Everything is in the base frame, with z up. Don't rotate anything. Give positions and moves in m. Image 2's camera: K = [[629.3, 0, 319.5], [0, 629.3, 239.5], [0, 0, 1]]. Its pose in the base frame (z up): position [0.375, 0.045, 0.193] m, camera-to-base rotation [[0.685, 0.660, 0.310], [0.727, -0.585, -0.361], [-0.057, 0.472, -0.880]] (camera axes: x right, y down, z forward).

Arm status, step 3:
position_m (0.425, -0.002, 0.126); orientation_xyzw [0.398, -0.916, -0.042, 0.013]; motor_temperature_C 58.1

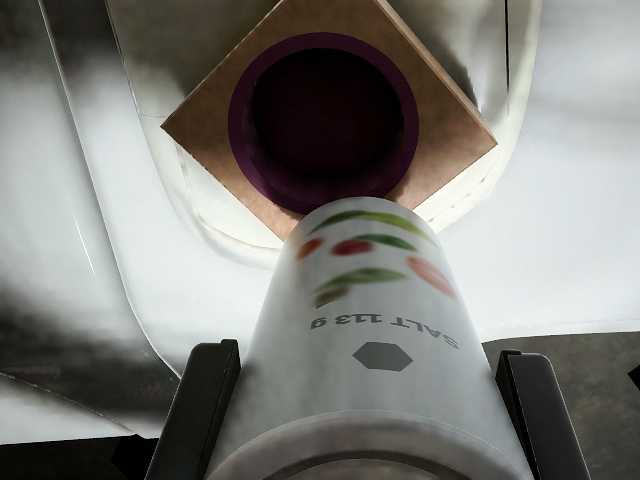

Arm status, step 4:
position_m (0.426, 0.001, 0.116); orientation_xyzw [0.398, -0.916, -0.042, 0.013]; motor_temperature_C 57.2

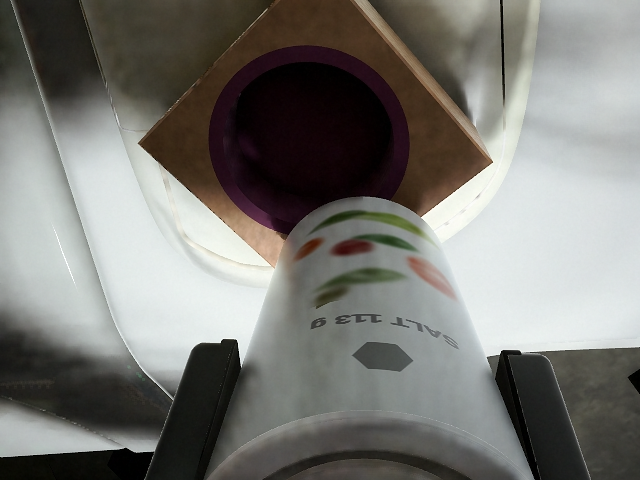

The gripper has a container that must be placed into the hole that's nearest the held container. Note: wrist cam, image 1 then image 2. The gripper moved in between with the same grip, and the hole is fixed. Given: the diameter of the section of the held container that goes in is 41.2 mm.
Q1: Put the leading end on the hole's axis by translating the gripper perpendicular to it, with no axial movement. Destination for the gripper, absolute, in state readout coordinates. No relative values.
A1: (0.398, 0.007, 0.116)
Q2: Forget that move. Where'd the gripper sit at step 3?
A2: (0.425, -0.002, 0.126)
